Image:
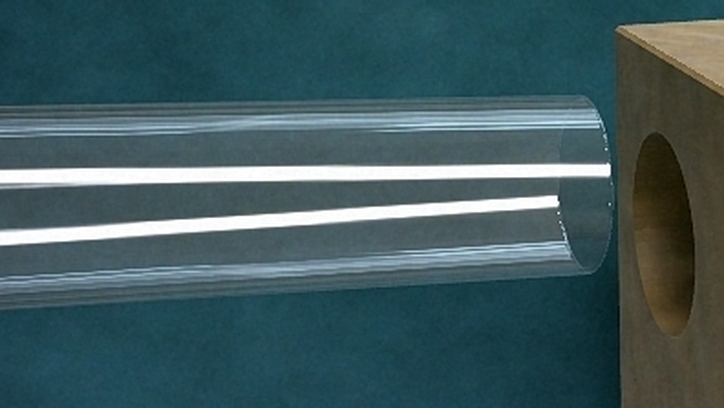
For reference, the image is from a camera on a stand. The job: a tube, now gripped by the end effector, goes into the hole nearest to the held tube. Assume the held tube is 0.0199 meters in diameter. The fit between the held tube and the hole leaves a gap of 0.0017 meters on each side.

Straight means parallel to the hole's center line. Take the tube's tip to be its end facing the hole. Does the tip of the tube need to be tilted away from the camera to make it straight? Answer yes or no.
no

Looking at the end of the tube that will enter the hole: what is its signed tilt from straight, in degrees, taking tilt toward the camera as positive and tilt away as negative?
-4°

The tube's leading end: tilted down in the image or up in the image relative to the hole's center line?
Down

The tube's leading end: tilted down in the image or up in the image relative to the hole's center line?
Down

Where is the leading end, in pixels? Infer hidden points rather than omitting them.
[584, 185]

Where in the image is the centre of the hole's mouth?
[662, 235]

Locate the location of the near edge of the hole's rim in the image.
[693, 234]

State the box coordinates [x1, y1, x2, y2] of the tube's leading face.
[558, 95, 614, 274]

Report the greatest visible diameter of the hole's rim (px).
206

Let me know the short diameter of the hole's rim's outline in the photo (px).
59

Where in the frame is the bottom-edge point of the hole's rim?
[671, 338]

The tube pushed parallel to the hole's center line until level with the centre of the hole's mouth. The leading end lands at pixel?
[656, 178]

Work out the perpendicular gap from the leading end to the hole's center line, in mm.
6
